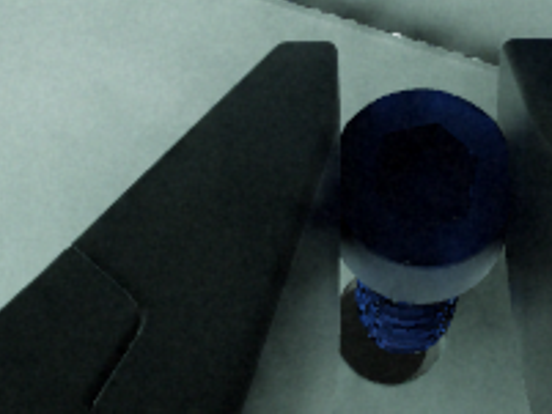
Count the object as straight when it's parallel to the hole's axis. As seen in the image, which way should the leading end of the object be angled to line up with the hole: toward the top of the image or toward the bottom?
top

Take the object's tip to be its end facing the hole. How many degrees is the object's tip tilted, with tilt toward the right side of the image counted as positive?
2°

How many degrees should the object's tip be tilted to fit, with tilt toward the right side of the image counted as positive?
-2°

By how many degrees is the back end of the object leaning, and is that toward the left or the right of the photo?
2°, toward the left.

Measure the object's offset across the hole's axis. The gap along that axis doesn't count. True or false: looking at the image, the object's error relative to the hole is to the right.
True

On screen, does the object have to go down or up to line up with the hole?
Down

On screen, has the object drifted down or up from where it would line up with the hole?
Up

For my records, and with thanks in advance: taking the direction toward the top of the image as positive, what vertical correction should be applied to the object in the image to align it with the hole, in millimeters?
-1.4 mm
